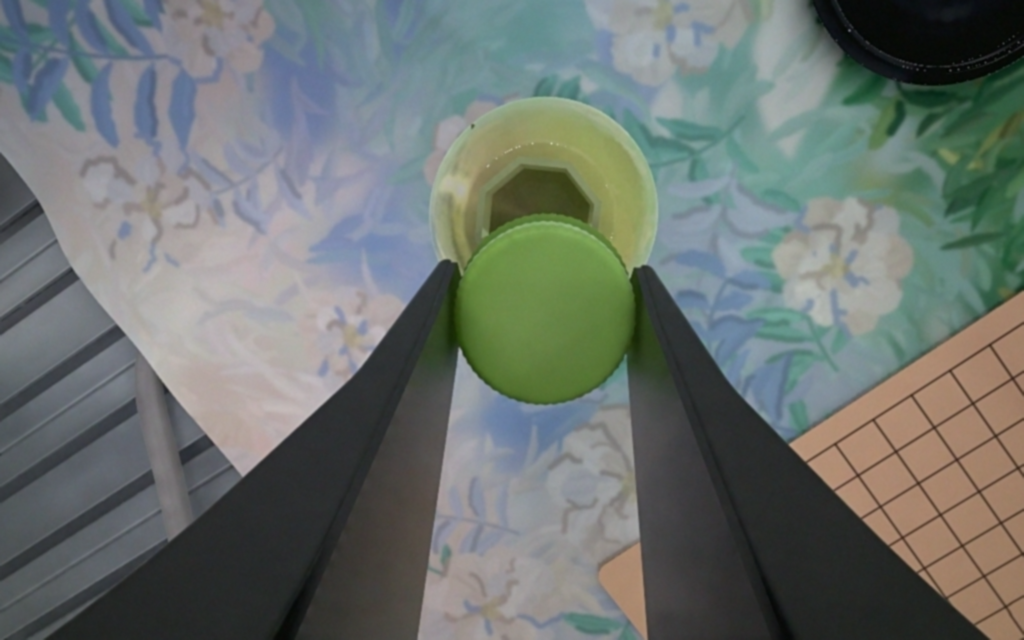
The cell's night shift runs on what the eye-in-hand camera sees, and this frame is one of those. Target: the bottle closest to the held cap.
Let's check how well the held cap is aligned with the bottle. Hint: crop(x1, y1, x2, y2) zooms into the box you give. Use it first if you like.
crop(380, 120, 780, 520)
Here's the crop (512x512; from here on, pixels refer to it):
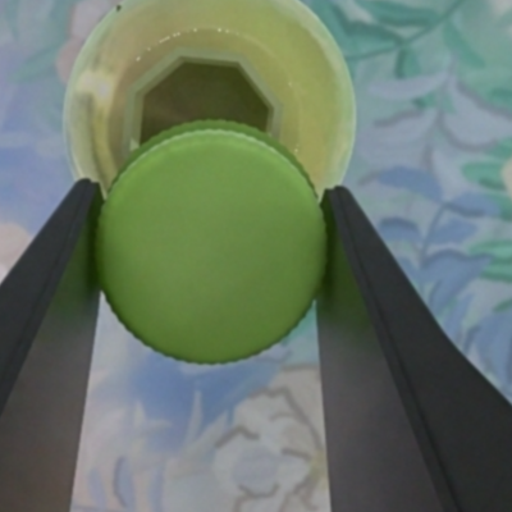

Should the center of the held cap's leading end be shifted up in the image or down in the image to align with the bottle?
up

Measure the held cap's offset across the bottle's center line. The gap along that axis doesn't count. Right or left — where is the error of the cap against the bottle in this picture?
Right

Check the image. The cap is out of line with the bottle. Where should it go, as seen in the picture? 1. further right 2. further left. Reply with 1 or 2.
2
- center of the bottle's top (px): [201, 129]
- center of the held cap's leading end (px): [210, 232]
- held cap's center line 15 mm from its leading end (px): [210, 250]
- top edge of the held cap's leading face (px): [211, 119]

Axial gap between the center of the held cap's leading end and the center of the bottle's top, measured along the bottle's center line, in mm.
Unclear from nearly end-on: probably 5 to 19 mm. A side view would settle it.
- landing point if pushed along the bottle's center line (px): [211, 222]
